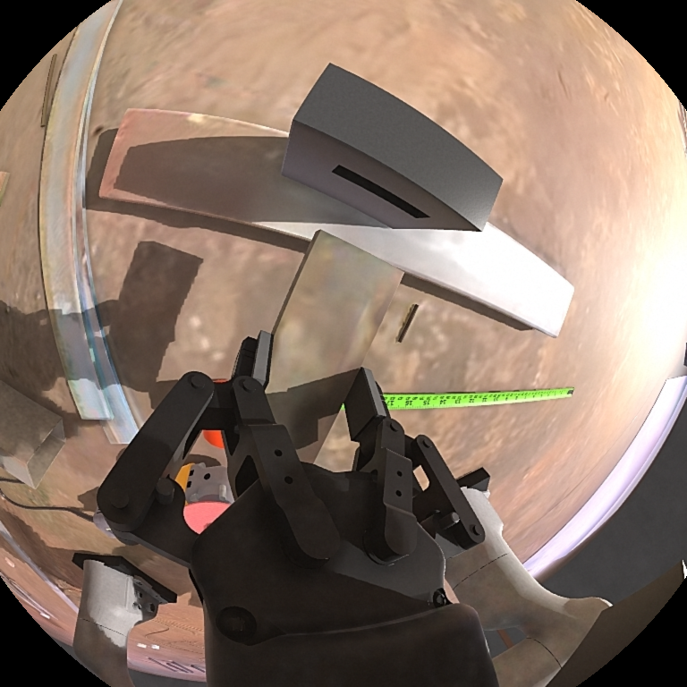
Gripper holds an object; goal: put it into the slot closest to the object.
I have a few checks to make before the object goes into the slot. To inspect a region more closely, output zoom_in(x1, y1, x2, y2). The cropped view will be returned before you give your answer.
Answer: zoom_in(210, 160, 580, 530)
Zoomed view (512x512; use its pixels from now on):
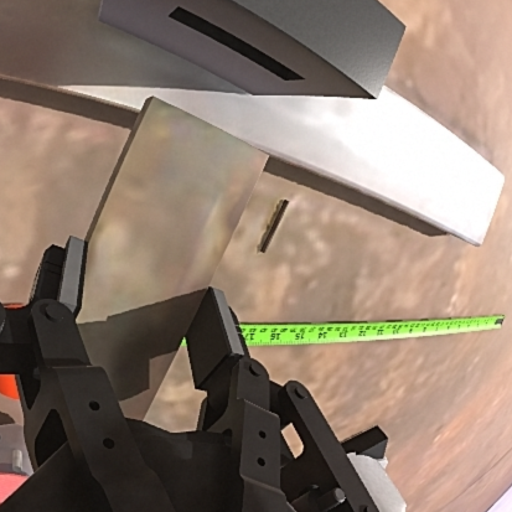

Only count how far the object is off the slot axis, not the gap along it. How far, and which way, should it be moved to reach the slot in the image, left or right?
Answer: 3.3 mm left

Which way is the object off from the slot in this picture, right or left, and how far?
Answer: Right, 3.3 mm
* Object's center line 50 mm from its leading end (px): [156, 248]

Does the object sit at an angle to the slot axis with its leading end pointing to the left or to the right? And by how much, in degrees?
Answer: Left, 0.8 degrees
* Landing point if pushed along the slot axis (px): [245, 49]
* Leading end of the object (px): [209, 126]
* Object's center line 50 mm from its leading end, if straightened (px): [155, 245]
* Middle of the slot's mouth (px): [237, 45]
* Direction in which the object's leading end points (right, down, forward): [0.40, -0.90, -0.15]
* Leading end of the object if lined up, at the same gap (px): [201, 122]

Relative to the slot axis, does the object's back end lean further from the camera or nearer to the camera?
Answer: Nearer

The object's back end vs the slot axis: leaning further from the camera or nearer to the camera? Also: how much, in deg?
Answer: Nearer, 5.3 degrees
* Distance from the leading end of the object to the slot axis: 3.3 mm
